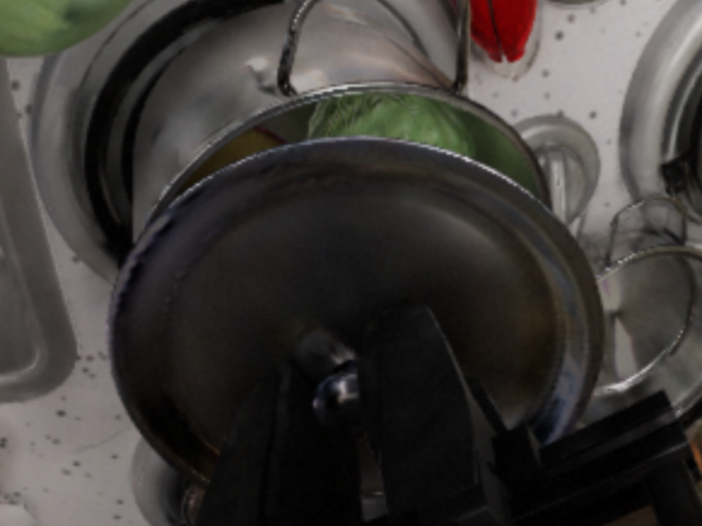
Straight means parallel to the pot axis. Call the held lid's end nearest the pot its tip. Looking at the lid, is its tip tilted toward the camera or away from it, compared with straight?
away

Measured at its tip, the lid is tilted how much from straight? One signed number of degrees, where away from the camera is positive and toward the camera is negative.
+11°

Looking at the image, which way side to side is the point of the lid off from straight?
Right

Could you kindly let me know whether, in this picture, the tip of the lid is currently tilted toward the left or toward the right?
The tip is tilted toward the right.

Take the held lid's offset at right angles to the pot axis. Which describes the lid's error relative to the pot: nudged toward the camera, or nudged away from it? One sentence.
It's nudged away from the camera.

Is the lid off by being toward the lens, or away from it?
Away from the lens, 3.9 mm.

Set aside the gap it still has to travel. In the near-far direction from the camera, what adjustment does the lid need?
Move it nearer the camera.

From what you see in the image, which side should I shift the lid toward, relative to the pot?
The right

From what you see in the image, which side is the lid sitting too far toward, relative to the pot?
The left

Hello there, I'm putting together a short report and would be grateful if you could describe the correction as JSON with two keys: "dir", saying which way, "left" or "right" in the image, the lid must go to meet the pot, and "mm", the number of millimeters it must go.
{"dir": "right", "mm": 5.0}
